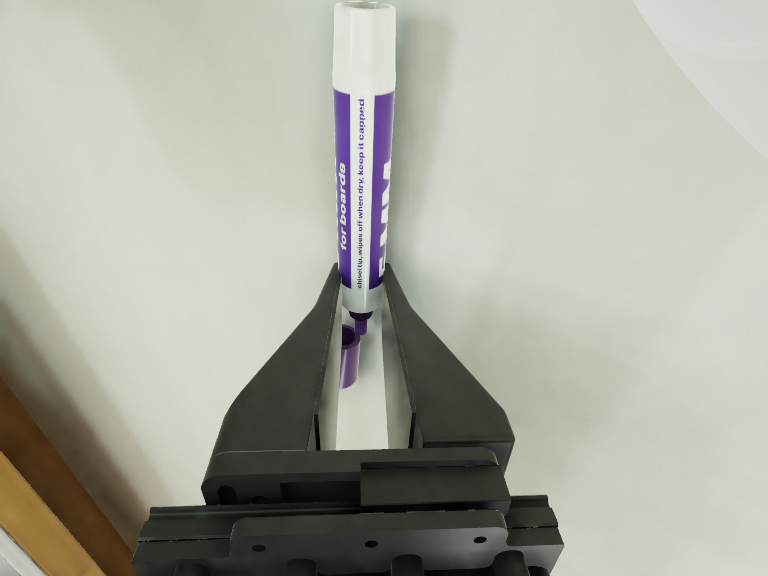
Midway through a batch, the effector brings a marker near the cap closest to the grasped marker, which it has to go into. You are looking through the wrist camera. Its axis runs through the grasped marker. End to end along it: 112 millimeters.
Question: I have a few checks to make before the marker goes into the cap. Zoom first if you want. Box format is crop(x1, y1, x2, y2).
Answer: crop(310, 280, 410, 380)
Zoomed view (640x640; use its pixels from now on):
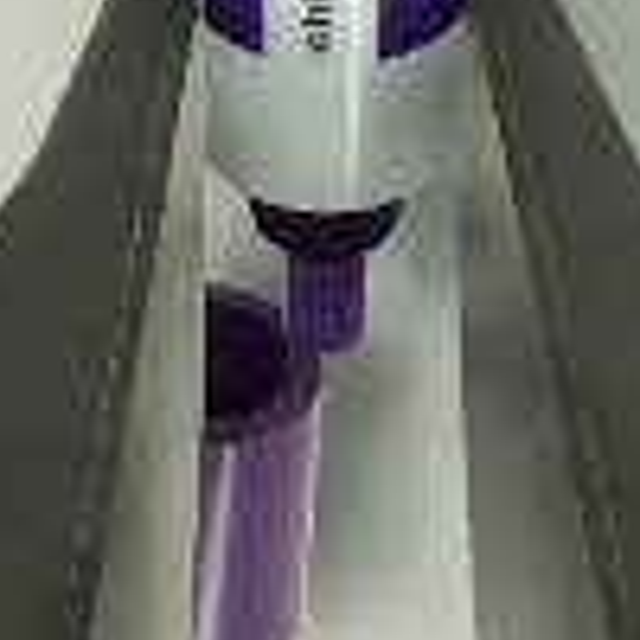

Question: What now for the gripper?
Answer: Tilt the marker's back end 6 degrees to the right and 4 degrees away from the viewer, pivoting on its leading end. Shift the marker 7.3 mm to the left and 2.3 mm away from the viewer. Then slide it straight in.

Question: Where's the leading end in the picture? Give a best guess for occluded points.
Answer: (324, 347)

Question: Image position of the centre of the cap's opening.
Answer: (206, 357)

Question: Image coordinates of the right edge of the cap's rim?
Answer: (292, 370)

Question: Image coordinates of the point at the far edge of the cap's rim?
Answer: (216, 300)

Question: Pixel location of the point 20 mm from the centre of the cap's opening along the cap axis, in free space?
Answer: (240, 116)

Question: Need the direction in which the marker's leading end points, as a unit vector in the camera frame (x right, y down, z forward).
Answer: [-0.04, 0.77, 0.64]

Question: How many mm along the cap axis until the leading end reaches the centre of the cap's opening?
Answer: 4.5 mm

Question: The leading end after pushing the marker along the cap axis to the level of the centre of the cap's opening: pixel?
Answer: (315, 398)
